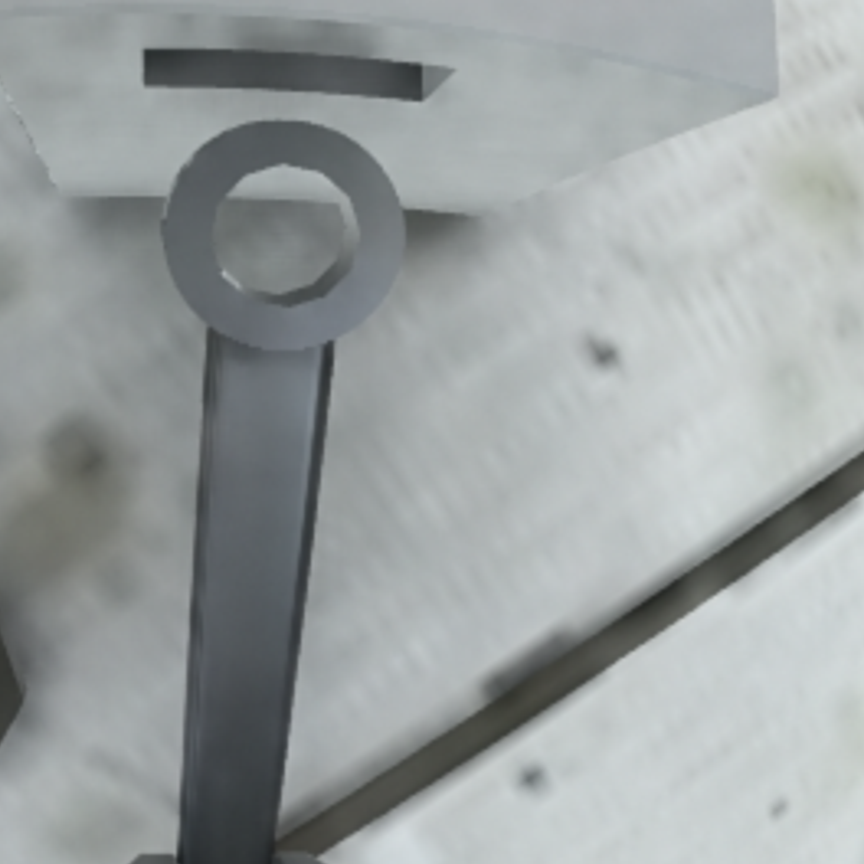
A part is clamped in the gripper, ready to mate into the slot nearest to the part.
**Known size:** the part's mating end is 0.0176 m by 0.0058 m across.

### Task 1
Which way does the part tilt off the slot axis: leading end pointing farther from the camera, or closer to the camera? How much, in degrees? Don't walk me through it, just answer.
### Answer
Closer, 14.3 degrees
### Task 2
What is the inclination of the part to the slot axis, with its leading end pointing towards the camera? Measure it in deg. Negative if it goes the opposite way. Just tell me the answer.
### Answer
14.3
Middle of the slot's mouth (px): [293, 73]
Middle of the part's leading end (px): [288, 120]
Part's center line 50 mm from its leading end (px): [248, 693]
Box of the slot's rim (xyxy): [141, 48, 458, 102]
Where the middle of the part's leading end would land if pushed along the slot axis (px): [288, 72]
